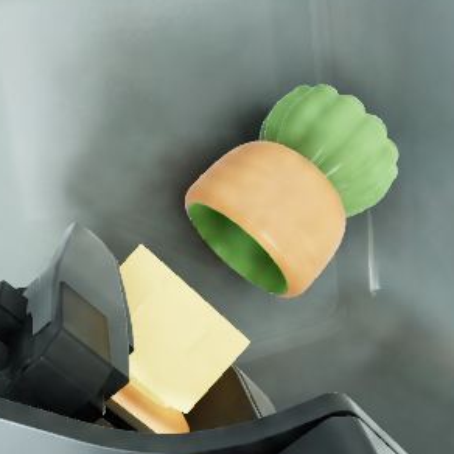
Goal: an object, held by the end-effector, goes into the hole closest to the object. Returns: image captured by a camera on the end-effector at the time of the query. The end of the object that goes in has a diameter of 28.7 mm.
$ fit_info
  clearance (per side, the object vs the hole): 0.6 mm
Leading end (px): [195, 291]
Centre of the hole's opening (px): [236, 249]
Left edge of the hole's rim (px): [189, 206]
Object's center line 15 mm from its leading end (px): [146, 346]
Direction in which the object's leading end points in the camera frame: [0.66, -0.75, 0.00]
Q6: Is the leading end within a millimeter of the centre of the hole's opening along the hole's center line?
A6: No
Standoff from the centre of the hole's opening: 18 mm
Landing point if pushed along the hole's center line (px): [252, 229]
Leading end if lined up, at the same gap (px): [186, 304]
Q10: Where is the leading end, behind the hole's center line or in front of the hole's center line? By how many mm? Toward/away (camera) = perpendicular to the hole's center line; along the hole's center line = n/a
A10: In front, 18 mm
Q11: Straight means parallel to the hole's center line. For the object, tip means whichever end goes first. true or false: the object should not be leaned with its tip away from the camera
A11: false
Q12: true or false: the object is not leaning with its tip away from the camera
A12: true
